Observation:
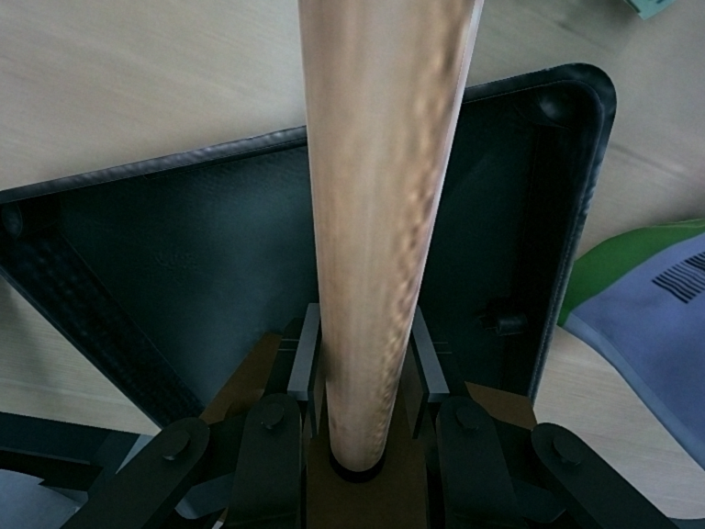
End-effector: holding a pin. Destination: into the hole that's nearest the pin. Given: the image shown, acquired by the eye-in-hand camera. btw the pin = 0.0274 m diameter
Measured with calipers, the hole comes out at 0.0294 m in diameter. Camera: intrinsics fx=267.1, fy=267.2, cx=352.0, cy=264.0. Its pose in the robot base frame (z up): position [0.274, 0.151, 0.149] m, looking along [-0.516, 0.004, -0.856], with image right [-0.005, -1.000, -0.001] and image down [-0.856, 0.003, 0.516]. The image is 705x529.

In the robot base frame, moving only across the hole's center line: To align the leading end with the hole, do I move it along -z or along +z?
+z
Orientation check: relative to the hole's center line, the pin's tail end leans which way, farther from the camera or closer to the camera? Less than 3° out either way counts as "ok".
Closer
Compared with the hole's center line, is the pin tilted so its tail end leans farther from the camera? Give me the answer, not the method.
No
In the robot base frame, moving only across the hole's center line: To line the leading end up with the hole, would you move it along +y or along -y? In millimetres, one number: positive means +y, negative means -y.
0.2
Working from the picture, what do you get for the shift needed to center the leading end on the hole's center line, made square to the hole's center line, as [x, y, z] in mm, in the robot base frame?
[0.0, 0.2, 2.9]
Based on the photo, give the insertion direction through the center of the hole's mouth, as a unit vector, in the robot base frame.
[-1.00, 0.04, 0.00]
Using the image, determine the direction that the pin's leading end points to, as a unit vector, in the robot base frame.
[-1.00, 0.02, -0.09]
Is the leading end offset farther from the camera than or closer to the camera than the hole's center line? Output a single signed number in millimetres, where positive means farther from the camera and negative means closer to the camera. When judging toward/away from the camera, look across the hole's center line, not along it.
2.9
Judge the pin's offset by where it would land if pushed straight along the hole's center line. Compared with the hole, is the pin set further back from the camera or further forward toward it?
Further back
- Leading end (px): [357, 439]
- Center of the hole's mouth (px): [357, 447]
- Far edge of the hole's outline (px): [359, 418]
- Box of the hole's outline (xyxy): [327, 417, 386, 483]
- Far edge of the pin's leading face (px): [359, 411]
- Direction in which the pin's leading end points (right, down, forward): [-0.02, 0.81, 0.59]
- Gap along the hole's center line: 1.5 mm
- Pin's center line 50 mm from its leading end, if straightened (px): [362, 376]
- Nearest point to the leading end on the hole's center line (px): [357, 446]
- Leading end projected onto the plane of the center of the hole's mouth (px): [357, 441]
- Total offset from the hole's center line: 2.9 mm
